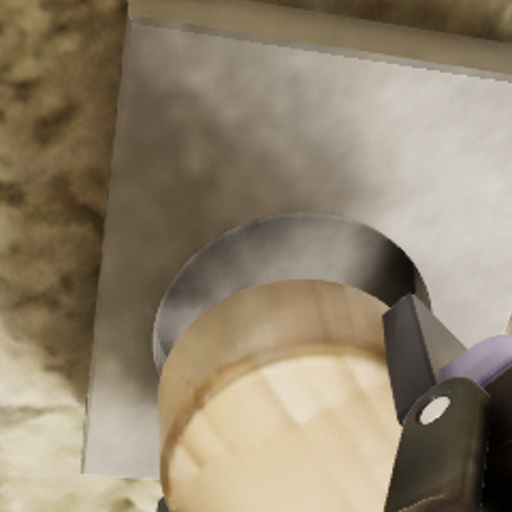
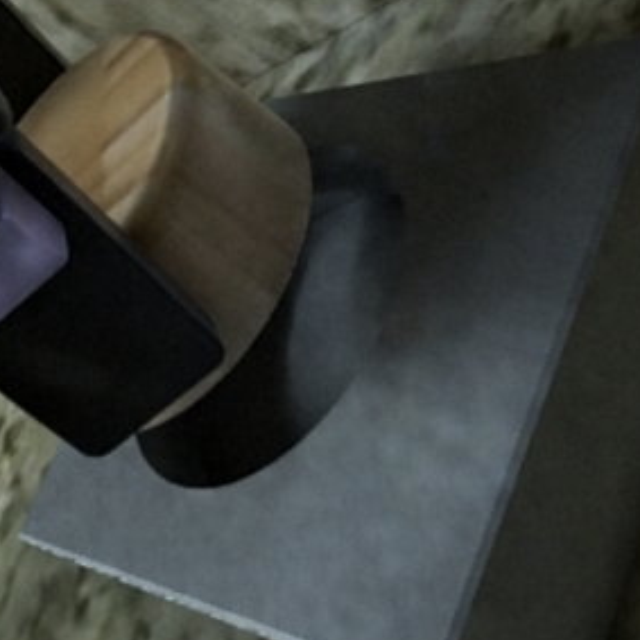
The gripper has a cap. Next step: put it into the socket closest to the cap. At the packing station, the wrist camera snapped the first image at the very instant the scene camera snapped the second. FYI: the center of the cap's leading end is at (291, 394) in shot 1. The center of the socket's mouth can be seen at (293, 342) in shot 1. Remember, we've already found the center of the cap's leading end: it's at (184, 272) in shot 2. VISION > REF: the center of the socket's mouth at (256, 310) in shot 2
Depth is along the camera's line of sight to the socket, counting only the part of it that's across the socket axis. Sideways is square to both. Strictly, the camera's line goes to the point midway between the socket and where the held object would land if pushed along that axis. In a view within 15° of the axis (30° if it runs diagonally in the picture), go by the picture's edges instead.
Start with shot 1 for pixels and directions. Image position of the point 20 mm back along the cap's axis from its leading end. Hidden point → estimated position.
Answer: (306, 463)
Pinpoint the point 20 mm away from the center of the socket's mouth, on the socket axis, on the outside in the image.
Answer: (309, 403)
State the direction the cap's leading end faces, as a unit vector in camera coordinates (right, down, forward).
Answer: [-0.08, -0.57, 0.82]
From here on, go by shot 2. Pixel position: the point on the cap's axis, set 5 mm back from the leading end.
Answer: (157, 255)
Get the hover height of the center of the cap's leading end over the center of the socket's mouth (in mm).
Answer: 9.9 mm
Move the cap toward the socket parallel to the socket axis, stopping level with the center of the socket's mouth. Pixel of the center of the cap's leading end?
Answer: (236, 304)
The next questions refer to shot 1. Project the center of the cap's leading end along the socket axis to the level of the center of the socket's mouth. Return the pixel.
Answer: (284, 364)
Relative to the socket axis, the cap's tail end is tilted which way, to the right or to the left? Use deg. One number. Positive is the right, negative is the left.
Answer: 0
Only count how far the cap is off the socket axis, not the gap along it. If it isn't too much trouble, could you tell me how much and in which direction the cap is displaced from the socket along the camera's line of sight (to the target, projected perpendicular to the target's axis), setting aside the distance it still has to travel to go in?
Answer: 4.7 mm away from the camera
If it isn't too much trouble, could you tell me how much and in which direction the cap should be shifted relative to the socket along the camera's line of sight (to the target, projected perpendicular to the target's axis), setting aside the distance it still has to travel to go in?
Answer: 4.7 mm toward the camera
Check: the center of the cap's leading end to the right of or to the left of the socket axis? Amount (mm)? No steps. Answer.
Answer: Left, 2.7 mm
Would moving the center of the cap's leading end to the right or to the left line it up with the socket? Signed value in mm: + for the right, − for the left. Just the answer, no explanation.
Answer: 2.7
